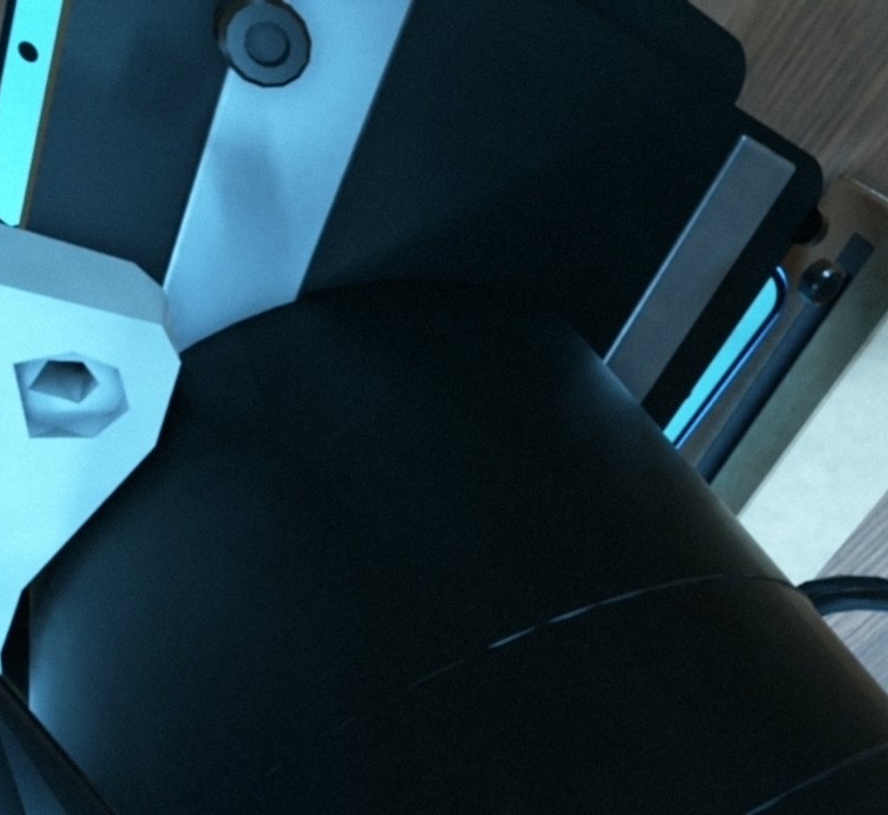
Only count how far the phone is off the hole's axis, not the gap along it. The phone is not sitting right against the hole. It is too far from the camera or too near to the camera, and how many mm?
Too far from the camera, by 14.1 mm.
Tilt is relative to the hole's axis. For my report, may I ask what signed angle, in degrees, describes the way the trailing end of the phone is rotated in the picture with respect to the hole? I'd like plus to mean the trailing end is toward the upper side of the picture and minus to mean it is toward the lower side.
+3°
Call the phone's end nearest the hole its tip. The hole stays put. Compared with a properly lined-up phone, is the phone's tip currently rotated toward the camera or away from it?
The tip is rotated 3° away from the camera.
